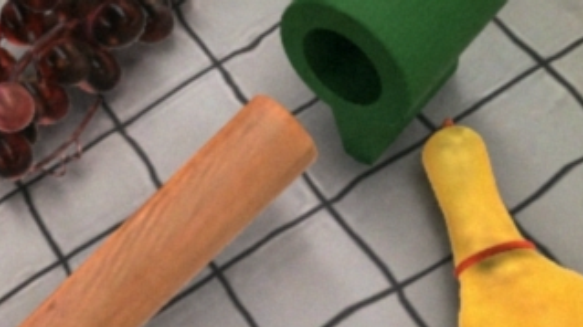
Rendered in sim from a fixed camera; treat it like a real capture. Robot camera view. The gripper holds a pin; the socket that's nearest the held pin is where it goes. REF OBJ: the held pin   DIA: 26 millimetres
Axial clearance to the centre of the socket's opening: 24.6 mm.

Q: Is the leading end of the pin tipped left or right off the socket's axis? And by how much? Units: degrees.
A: 3 deg right
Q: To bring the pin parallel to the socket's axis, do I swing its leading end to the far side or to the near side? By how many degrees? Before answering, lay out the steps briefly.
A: If it were straight, the pin would be seen about 67° from end-on
It's seen about 76° from end-on
Its back end leans 76 - 67 = 9° to the far side, so its leading end points to the near side
Answer: 9 deg to the far side
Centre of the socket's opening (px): (340, 68)
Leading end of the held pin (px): (288, 125)
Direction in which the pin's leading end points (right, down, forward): [0.72, -0.69, -0.02]
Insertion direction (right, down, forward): [0.67, -0.73, 0.13]
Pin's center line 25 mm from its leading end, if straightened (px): (232, 186)
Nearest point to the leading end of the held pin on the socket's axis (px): (287, 125)
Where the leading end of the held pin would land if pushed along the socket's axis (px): (341, 68)
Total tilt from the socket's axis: 9 deg
